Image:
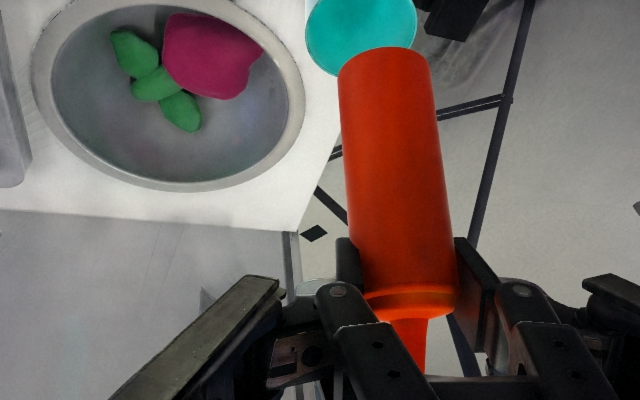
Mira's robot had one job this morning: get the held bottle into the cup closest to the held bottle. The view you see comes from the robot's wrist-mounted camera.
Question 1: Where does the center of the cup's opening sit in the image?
(361, 33)

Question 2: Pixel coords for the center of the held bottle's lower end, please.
(382, 74)

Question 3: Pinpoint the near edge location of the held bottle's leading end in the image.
(372, 46)

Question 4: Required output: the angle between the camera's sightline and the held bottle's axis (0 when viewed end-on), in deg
55

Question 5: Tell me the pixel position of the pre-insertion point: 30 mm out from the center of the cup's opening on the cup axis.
(374, 76)

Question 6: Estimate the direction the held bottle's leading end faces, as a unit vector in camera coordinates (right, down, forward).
[-0.04, -0.93, 0.36]

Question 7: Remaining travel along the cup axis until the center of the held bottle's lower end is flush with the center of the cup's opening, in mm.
30 mm

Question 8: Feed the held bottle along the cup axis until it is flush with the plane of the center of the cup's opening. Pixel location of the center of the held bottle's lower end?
(369, 32)

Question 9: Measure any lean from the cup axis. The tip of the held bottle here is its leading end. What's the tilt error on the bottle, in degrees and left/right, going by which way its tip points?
9° right

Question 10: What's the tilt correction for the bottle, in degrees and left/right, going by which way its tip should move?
9° left

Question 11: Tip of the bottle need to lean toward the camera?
No

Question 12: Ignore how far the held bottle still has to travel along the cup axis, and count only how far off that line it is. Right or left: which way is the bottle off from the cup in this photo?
It's off to the right.

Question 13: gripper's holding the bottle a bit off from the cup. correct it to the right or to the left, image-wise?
to the left

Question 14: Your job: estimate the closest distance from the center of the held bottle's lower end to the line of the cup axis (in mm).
3
